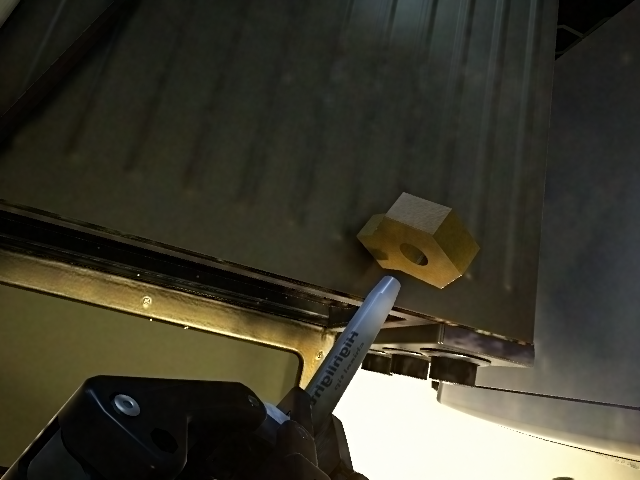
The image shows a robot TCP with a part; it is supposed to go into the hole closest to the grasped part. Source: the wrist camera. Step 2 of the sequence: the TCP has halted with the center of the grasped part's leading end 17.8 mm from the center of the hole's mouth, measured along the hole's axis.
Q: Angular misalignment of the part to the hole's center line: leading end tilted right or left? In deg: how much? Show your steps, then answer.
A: Leading end at (392, 282)
50 mm back along its center line: (339, 366)
If it were straight, that would be at (330, 366)
The difference has a component of 7.2 px right
At about 2.36 px/mm, that's 7.2 / 2.36 = 3.1 mm
Its tail end leans asin(3.1 / 50) = 4° that way, so its leading end points left
So: Left, 4°
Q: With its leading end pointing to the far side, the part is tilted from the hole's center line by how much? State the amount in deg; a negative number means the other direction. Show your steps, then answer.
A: If it were straight, the part would be seen about 68° from end-on
It's seen about 57° from end-on
Its tail end leans 68 - 57 = 11° to the near side, so its leading end points to the far side
So: 11
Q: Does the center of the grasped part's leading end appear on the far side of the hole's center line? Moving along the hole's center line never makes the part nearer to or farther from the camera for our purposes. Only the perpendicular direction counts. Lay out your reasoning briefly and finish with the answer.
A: Leading end at (392, 282), hole at (413, 254)
Gap along the axis ≈ 17.8 mm
Pushed straight in, it lands at (411, 255)
Its miss has a component of 1.6 px to the far side
Scale that way ≈ 0.9 px/mm
Offset = 1.6 / 0.9 = 1.8 mm
So: Yes
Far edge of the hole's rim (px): (409, 260)
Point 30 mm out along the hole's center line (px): (379, 301)
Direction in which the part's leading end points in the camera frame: [0.53, -0.66, 0.53]
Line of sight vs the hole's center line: 64°
